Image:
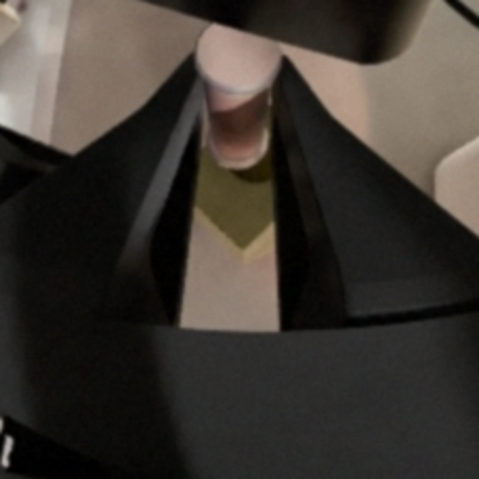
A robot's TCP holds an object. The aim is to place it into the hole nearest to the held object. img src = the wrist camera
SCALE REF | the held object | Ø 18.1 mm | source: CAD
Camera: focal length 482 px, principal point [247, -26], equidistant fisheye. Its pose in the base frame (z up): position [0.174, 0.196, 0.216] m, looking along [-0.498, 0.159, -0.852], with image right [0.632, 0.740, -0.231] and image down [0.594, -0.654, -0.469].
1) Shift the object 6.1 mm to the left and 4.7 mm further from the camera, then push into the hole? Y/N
No. That move goes the wrong way. Shift the object 6.1 mm to the right and 4.7 mm further from the camera. Then guide it straight in.
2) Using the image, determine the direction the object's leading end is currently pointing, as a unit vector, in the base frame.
[-0.01, -0.32, -0.95]
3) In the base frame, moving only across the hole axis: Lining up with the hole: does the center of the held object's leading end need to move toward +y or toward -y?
+y
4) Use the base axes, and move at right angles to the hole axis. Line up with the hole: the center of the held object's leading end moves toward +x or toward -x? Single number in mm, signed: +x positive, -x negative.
+0.4
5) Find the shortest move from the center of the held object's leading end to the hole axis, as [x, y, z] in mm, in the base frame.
[0.4, 7.3, -2.4]
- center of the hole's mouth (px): [255, 156]
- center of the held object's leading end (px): [236, 141]
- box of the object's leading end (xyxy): [206, 113, 267, 169]
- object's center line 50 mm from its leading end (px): [238, 56]
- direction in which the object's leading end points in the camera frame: [-0.02, 0.65, 0.76]
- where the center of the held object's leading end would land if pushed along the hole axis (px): [237, 168]
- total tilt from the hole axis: 1°
